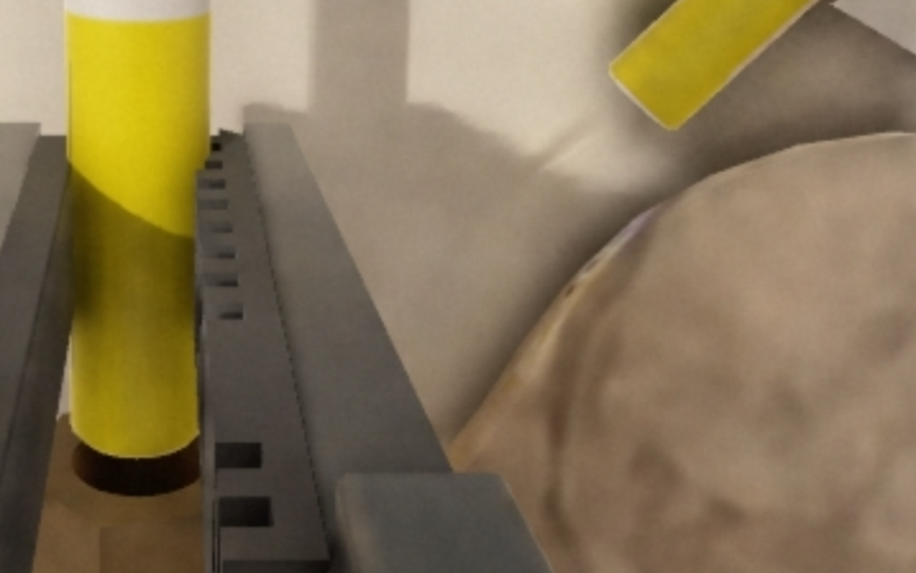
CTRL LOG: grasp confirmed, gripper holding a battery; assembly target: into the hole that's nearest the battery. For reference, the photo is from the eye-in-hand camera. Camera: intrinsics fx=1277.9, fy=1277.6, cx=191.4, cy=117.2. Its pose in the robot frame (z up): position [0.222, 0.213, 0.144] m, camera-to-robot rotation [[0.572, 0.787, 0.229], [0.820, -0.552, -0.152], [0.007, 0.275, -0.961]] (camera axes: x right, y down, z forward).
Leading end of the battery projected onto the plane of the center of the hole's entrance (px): (138, 471)
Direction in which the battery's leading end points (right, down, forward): [-0.01, 0.97, 0.26]
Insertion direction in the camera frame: [0.00, 0.96, 0.28]

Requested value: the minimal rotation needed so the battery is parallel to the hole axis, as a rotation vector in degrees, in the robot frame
[1, 1, 1]
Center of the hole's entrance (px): (141, 457)

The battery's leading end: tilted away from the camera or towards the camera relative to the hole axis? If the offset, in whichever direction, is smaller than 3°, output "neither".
neither
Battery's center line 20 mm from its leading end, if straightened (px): (134, 182)

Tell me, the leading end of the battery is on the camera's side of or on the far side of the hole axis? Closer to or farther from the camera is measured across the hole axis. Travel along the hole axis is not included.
Camera's side

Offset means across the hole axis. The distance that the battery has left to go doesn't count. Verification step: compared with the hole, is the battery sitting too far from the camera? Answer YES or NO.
NO
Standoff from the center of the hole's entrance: 3.5 mm
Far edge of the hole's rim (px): (140, 422)

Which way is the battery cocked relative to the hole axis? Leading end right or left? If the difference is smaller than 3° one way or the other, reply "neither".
neither

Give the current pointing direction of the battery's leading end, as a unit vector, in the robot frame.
[0.81, -0.58, 0.02]

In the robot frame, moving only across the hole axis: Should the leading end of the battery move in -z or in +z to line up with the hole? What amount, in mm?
2.0 mm -z
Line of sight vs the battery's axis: 61°
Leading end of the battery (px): (138, 430)
